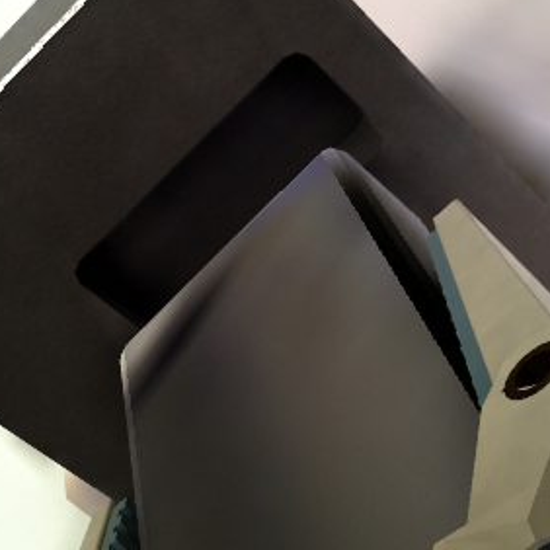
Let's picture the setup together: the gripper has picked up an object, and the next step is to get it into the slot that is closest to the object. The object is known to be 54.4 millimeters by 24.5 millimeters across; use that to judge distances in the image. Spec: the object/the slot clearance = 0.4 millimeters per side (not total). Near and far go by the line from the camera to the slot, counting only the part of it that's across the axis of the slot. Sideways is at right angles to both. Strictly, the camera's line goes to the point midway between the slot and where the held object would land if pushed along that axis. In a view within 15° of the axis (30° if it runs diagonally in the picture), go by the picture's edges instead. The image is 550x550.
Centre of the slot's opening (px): [229, 205]
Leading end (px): [266, 285]
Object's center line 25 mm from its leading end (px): [295, 361]
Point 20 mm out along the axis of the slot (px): [258, 260]
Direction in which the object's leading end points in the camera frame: [-0.12, -0.39, 0.92]
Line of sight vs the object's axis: 30°
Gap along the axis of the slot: 3.0 mm
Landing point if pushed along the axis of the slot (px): [262, 277]
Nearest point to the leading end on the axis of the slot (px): [233, 213]
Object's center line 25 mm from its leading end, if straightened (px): [307, 363]

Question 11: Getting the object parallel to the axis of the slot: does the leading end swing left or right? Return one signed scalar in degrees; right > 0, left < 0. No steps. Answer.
-3

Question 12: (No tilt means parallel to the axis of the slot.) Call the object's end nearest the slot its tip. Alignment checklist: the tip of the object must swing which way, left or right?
left

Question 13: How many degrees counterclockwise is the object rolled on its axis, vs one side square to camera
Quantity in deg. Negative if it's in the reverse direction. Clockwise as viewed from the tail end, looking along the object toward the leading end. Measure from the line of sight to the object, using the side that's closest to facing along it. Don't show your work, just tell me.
27

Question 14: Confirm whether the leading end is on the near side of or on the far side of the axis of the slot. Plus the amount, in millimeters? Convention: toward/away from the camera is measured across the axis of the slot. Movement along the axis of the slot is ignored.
16.0 mm to the far side

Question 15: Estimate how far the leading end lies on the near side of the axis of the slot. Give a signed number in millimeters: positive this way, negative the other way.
-16.0

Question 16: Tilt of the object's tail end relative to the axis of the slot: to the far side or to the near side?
Near side

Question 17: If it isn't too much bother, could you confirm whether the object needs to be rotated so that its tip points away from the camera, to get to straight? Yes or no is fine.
No

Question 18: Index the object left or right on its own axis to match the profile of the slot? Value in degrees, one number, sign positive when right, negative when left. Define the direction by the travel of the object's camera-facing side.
2

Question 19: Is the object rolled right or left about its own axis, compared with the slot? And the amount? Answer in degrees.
2° left
